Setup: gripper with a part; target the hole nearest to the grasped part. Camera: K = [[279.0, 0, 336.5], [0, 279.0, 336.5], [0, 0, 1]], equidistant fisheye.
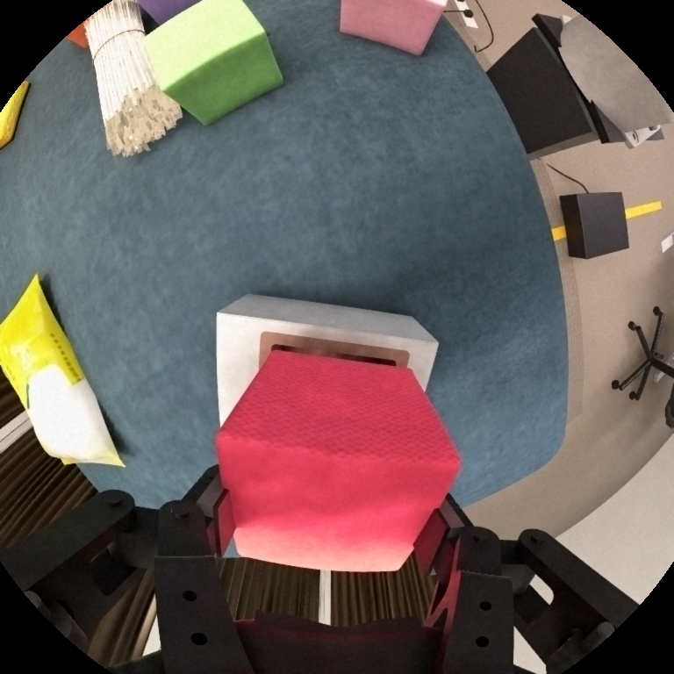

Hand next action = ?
Shift the part 4.0 mm left and 5.9 mm farther from the camera. Then push it straight in.
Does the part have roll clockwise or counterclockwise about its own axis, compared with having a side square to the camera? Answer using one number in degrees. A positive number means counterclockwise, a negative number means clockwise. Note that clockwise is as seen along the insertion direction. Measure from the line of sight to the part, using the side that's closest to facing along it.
-6
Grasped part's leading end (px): (333, 418)
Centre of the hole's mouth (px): (326, 407)
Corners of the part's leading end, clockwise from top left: (272, 348), (412, 367), (382, 469), (268, 455)
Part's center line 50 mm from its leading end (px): (331, 488)
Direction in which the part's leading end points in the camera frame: [0.01, -0.30, 0.95]
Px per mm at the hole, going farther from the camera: 1.4
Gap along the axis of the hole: 20.0 mm
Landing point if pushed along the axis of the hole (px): (333, 398)
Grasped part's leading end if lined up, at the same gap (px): (325, 426)
